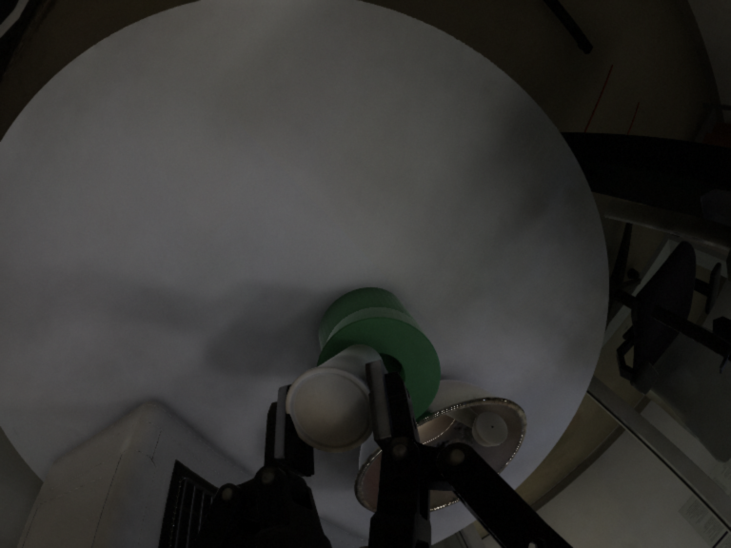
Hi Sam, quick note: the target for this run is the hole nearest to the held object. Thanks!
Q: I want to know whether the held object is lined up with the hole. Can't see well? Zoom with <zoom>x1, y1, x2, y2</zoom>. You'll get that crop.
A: <zoom>240, 280, 450, 490</zoom>
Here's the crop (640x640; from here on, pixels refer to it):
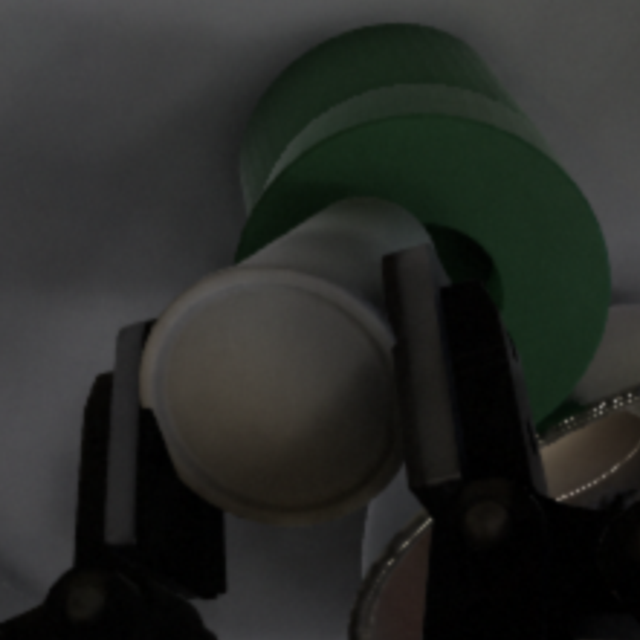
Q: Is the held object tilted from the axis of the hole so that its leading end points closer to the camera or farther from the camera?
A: farther
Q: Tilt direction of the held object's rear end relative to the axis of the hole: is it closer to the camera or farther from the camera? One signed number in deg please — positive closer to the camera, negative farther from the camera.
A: 6
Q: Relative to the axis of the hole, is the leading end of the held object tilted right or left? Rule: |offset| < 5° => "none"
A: right
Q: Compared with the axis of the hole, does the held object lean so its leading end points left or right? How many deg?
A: 7° right
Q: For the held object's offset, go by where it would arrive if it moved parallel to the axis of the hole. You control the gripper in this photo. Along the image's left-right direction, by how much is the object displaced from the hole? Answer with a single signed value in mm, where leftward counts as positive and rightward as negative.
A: +11.4 mm
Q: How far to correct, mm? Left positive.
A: -11.4 mm
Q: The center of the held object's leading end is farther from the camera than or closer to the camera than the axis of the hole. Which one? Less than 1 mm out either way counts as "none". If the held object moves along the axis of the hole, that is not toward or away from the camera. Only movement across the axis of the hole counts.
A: closer
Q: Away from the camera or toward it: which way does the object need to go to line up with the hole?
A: away
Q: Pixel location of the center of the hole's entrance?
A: (422, 300)
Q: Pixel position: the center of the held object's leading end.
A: (366, 265)
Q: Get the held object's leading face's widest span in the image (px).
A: 142
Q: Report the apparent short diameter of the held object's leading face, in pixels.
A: 134
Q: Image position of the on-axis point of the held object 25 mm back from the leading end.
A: (345, 297)
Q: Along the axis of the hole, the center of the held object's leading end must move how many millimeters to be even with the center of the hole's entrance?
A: 3.4 mm
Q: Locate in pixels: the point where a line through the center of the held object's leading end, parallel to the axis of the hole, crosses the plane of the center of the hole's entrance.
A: (367, 259)
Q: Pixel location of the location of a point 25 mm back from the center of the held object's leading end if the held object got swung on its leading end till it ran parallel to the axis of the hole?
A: (361, 312)
